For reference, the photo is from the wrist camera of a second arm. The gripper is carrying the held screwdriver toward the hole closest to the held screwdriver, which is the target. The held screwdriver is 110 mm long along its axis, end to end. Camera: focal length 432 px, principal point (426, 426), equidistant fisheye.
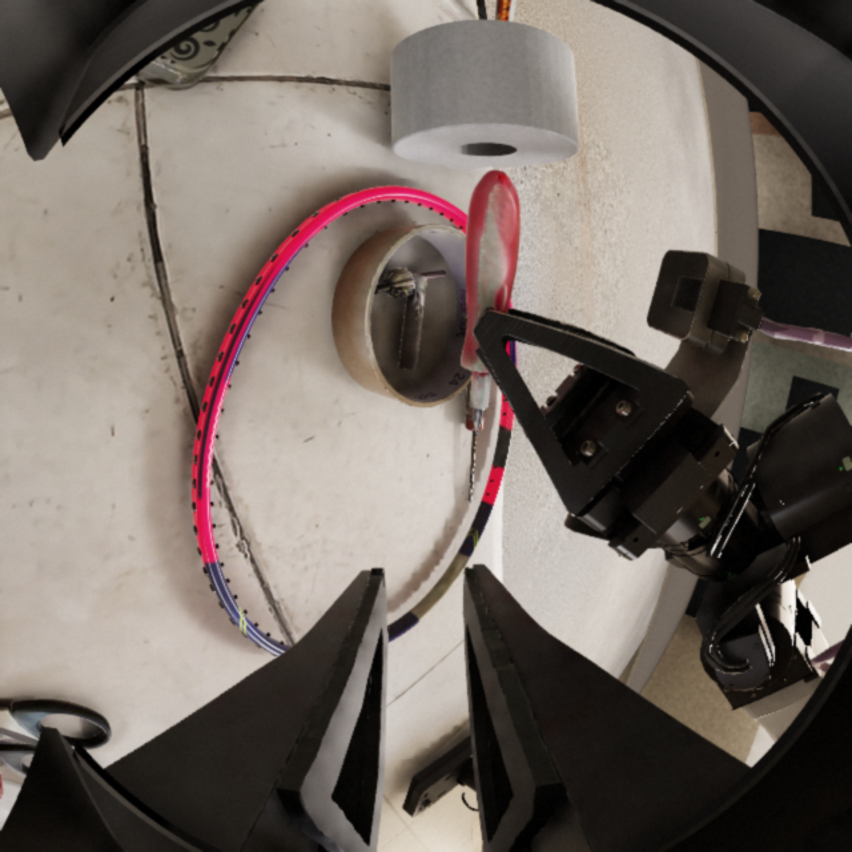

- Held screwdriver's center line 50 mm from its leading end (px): (488, 296)
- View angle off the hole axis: 77°
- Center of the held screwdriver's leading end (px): (496, 170)
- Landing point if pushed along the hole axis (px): (495, 141)

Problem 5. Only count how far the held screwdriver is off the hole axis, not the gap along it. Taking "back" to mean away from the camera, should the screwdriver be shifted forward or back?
back
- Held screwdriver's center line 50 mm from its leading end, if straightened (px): (497, 297)

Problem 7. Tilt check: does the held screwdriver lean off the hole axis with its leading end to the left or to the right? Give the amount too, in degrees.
Right, 4°

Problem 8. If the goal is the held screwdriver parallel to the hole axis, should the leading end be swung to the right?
No

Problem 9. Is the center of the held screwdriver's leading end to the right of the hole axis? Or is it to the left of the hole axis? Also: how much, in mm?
Right, 4 mm

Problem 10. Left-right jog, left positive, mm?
4 mm
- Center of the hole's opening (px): (485, 150)
